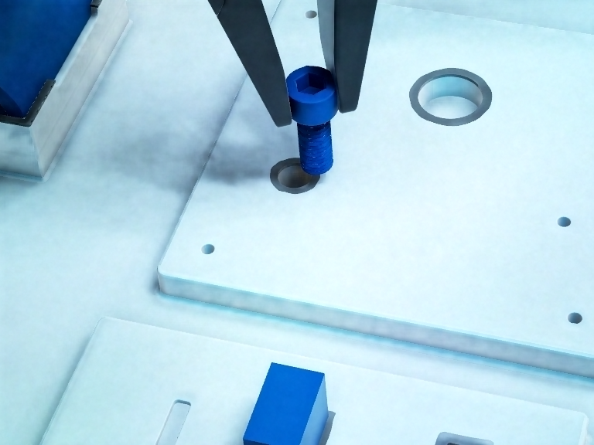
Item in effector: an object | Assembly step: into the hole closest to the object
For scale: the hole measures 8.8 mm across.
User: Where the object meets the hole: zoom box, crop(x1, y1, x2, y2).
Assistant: crop(220, 60, 410, 250)
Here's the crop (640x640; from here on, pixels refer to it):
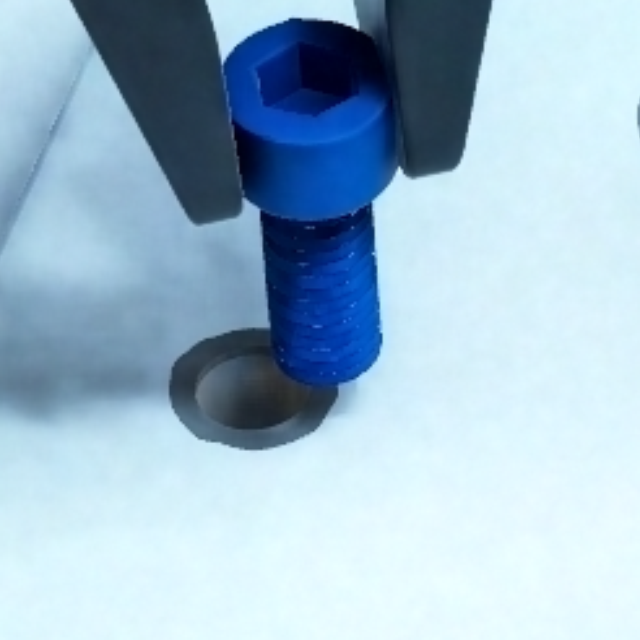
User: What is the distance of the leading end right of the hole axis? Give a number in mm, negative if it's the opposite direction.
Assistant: 5.8
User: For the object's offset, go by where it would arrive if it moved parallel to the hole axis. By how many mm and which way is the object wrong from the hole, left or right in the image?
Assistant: 5.8 mm right
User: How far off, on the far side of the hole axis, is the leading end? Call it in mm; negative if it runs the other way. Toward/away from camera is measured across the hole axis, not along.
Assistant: -1.8
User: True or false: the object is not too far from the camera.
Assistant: True
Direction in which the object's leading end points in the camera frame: [0.06, 0.64, 0.77]
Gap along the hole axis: 5.3 mm
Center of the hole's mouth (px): (253, 387)
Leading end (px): (327, 350)
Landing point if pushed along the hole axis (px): (331, 399)
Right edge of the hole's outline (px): (311, 383)
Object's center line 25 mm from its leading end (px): (309, 116)
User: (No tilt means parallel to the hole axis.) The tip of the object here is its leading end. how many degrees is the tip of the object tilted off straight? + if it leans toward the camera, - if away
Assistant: -2.6°
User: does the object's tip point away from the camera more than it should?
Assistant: yes
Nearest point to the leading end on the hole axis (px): (248, 338)
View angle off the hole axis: 44.0 deg
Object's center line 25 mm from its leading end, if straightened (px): (310, 105)
